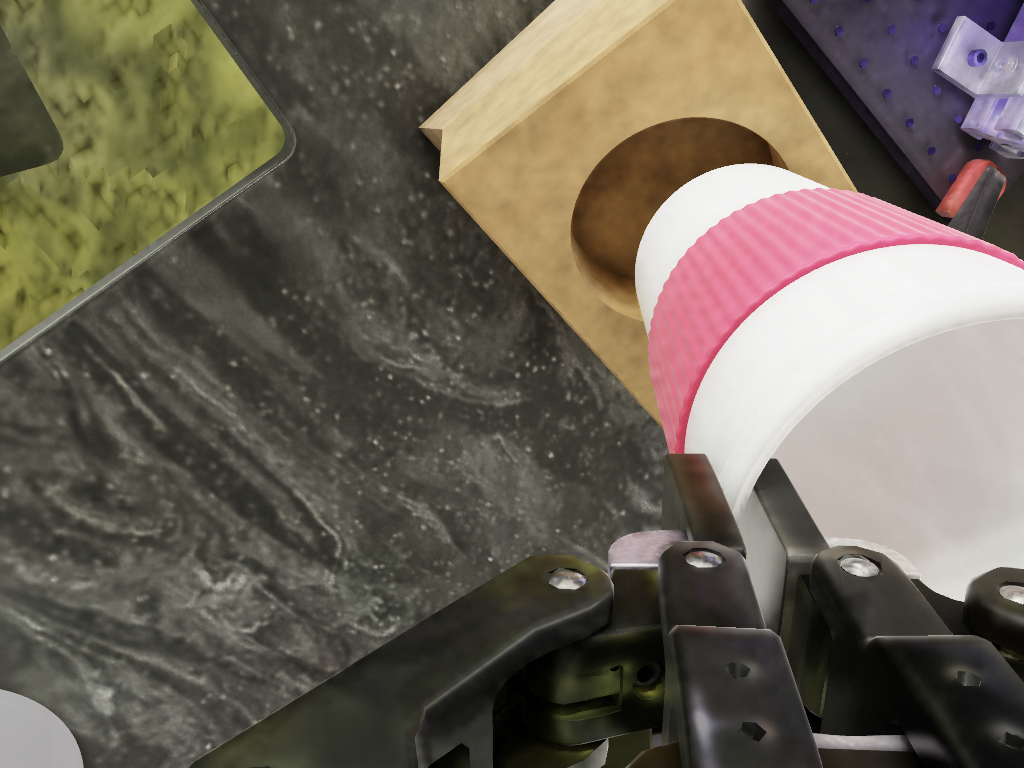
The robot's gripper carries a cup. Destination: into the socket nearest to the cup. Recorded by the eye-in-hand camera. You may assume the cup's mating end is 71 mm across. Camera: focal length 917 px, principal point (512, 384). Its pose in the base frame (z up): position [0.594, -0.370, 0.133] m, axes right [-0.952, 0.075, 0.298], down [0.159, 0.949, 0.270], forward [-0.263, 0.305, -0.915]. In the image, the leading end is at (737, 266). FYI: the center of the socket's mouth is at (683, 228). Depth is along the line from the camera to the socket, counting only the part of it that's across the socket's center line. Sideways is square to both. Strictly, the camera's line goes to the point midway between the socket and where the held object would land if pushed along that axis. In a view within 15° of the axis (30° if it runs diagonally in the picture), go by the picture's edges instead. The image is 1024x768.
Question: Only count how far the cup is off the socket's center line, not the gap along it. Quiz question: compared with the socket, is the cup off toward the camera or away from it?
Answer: Away from it
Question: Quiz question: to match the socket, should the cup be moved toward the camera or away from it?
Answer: Toward it
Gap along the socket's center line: 7 mm
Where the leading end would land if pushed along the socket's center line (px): (731, 256)
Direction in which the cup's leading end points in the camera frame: [-0.03, -0.41, 0.91]
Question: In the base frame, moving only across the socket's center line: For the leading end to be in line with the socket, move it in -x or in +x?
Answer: +x
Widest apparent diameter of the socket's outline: 233 px
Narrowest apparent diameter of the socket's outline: 199 px
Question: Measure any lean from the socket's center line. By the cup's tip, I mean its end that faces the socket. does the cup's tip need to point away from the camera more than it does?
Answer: no
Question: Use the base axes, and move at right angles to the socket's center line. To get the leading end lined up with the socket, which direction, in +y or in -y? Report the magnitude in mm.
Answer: -y, 11 mm
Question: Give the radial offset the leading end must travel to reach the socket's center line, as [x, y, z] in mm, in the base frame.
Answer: [17.0, -11.1, -1.3]
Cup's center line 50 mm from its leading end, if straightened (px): (778, 351)
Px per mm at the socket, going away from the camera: 2.7
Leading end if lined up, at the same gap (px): (687, 238)
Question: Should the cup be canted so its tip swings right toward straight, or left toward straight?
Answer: Right
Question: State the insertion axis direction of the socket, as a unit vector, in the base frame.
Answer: [-0.27, -0.31, -0.91]
